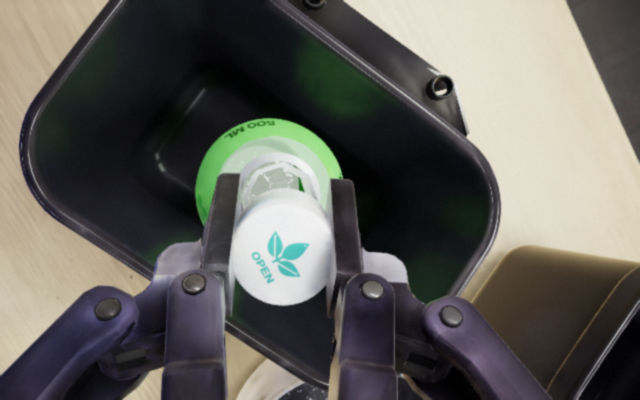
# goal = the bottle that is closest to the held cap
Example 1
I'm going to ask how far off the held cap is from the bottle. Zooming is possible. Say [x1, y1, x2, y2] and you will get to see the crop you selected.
[170, 140, 390, 360]
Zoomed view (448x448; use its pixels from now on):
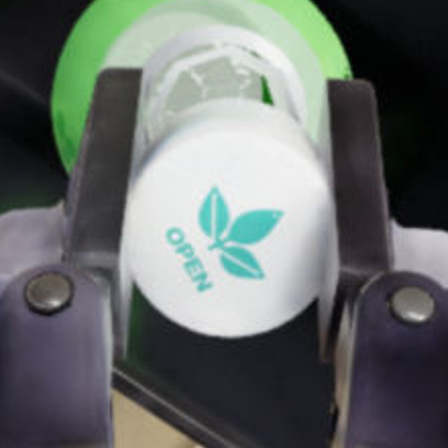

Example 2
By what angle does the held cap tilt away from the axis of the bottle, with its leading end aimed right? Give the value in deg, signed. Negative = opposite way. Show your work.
Leading end at (231, 192)
20 mm back along its center line: (232, 235)
If it were straight, that would be at (243, 209)
The difference has a component of 11.6 px left
At about 7.44 px/mm, that's 11.6 / 7.44 = 1.6 mm
Its tail end leans asin(1.6 / 20) = 5° that way, so its leading end points right
Final answer: +5

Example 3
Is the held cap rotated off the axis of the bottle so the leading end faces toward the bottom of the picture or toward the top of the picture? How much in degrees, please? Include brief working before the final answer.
Leading end at (231, 192)
20 mm back along its center line: (232, 235)
If it were straight, that would be at (243, 209)
The difference has a component of 26.5 px toward the bottom of the picture
At about 7.4 px/mm, that's 26.5 / 7.4 = 3.6 mm
Its tail end leans asin(3.6 / 20) = 10° that way, so its leading end points toward the top of the picture
Final answer: up, 10°

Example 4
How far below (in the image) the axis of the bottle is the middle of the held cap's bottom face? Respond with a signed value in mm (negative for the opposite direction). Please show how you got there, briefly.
Leading end at (231, 192), bottle at (226, 120)
Gap along the axis ≈ 8.4 mm
Pushed straight on, it lands at (227, 186)
Its miss has a component of 65.8 px toward the bottom of the picture
Scale that way ≈ 6.2 px/mm
Offset = 65.8 / 6.2 = 10.6 mm
Final answer: +10.6
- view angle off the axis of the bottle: 5°
